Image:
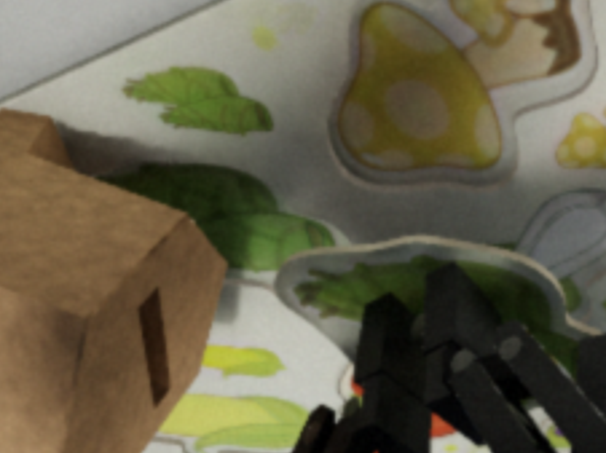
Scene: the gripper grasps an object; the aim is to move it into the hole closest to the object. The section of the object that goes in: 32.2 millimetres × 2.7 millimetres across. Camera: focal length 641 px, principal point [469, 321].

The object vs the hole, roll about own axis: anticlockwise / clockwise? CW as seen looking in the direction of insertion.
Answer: clockwise

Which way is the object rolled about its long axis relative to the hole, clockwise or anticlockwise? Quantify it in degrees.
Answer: clockwise, 9 degrees

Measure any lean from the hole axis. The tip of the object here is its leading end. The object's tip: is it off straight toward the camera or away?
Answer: Toward, by 3°.

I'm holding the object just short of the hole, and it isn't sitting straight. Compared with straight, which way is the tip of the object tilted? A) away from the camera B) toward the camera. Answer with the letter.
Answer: B

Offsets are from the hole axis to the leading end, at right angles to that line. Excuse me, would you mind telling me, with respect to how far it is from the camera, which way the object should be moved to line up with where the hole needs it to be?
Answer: Farther from the camera

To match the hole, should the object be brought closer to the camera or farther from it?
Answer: Farther

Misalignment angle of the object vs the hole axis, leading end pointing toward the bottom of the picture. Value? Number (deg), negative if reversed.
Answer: 3
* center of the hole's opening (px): [156, 352]
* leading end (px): [275, 277]
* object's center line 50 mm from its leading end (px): [489, 344]
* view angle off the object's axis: 78 degrees
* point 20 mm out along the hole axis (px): [241, 383]
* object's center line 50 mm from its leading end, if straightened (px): [487, 355]
